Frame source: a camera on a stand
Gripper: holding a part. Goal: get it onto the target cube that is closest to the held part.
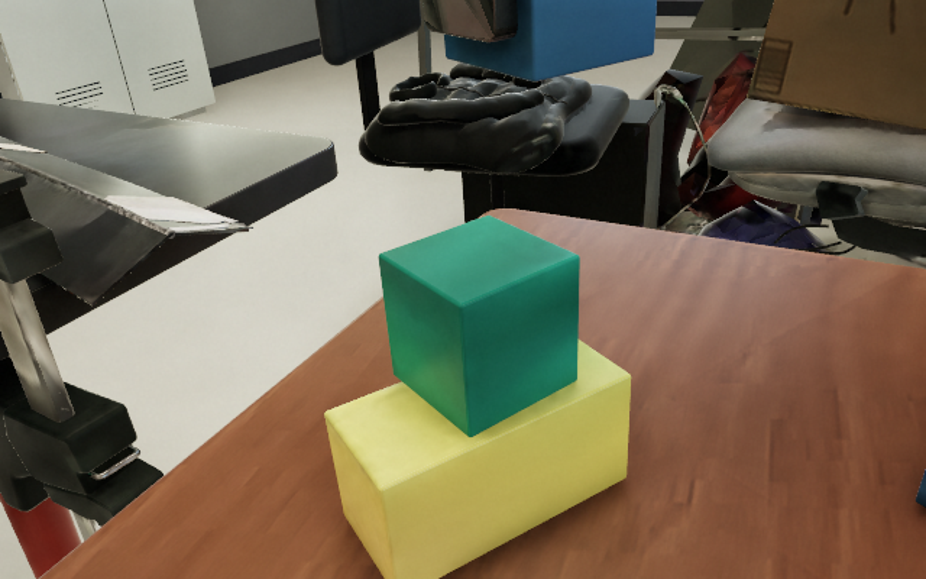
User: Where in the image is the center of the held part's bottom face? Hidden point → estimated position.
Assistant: (546, 57)
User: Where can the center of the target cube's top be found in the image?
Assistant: (476, 253)
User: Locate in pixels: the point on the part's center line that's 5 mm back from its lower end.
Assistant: (546, 31)
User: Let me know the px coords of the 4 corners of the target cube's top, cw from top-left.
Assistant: (375, 253), (489, 213), (582, 254), (460, 306)
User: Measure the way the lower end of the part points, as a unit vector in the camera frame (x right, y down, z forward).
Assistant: [0.07, 0.87, 0.49]
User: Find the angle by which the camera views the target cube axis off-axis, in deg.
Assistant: 64
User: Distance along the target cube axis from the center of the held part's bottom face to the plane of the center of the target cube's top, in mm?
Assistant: 33.1 mm
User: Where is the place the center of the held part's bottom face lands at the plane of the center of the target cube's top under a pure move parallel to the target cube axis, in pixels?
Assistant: (546, 213)
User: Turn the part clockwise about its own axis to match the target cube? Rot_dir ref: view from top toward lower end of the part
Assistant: no
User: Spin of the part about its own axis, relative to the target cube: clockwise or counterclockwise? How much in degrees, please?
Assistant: 5° clockwise
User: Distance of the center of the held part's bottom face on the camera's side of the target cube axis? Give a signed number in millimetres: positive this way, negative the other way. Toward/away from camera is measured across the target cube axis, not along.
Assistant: -19.0
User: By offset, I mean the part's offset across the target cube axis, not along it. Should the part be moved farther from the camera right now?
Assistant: No
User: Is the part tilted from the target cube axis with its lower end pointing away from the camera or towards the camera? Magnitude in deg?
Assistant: 0°
